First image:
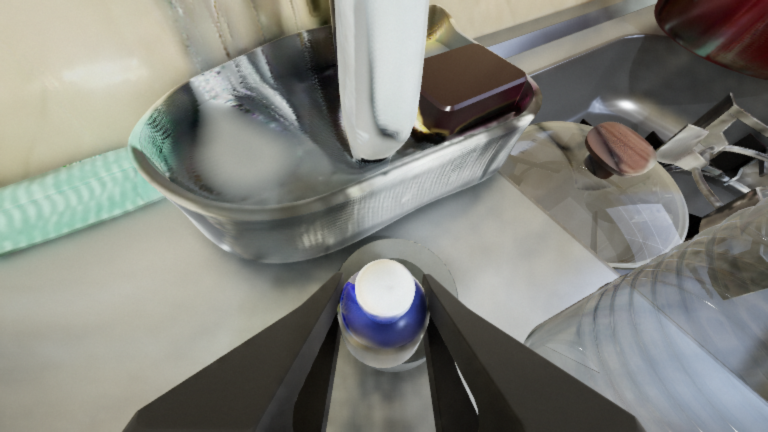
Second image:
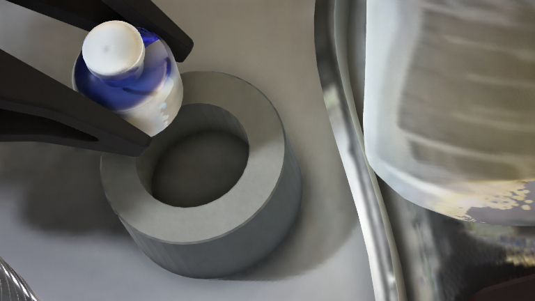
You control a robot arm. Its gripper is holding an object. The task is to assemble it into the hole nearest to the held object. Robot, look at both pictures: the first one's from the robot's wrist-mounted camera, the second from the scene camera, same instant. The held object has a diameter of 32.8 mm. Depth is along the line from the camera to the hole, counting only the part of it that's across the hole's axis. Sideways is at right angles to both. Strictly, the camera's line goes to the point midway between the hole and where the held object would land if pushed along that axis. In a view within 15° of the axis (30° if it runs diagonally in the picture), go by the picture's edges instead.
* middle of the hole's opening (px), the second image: (192, 154)
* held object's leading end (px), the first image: (382, 322)
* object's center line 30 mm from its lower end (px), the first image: (386, 290)
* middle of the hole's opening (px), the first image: (395, 293)

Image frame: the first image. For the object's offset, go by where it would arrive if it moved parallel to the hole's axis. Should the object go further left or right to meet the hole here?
right

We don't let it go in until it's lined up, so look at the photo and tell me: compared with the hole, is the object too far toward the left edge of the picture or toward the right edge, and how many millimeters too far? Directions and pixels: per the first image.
Toward the left edge, 4 mm
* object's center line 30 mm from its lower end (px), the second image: (113, 53)
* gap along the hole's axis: 20 mm
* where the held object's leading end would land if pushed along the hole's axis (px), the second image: (148, 122)

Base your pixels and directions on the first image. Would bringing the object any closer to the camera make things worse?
Yes
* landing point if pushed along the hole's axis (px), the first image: (380, 333)
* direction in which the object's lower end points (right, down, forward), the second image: [0.12, 0.39, 0.91]
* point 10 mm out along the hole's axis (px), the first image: (396, 285)
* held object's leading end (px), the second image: (132, 95)

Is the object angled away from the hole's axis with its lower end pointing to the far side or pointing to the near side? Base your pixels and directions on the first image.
near side

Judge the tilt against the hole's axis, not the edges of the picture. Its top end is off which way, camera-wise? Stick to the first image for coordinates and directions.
Away from the camera.

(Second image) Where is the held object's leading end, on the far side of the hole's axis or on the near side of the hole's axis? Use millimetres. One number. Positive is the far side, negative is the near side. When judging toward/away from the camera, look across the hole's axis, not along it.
18

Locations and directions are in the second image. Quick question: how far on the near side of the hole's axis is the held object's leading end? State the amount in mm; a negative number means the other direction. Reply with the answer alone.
-18
